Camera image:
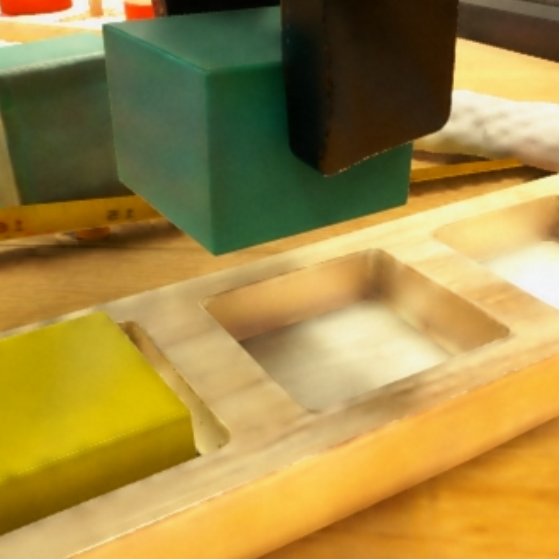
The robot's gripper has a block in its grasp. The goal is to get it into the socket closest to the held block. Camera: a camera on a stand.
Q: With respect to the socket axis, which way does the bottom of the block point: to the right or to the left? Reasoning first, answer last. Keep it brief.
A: Bottom at (259, 193)
20 mm back along its center line: (259, 60)
If it were straight, that would be at (253, 60)
The difference has a component of 5.6 px to the right
At about 7.04 px/mm, that's 5.6 / 7.04 = 0.8 mm
Its rear end leans asin(0.8 / 20) = 2° that way, so its bottom points to the left
So: Left

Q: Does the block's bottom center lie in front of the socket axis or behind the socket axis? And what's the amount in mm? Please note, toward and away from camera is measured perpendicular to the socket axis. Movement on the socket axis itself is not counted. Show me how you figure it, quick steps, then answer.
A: Bottom at (259, 193), socket at (348, 315)
Gap along the axis ≈ 20.6 mm
Pushed straight in, it lands at (264, 307)
Its miss has a component of 9.1 px away from the viewer
Scale that way ≈ 3.01 px/mm
Offset = 9.1 / 3.01 = 3.0 mm
So: 3.0 mm behind

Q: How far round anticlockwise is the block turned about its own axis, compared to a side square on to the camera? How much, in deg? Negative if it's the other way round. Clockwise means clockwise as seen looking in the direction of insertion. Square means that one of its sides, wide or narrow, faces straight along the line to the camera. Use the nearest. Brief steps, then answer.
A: Across its bottom, its midline runs from (160, 216) to (345, 173)
Square to the camera, that would run from (150, 193) to (367, 194)
So it's rolled about 32° anticlockwise
So: +32
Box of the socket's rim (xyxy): [194, 246, 517, 414]
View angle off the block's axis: 68 degrees
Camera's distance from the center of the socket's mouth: 12.7 cm
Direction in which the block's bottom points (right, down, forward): [-0.02, 0.83, 0.56]
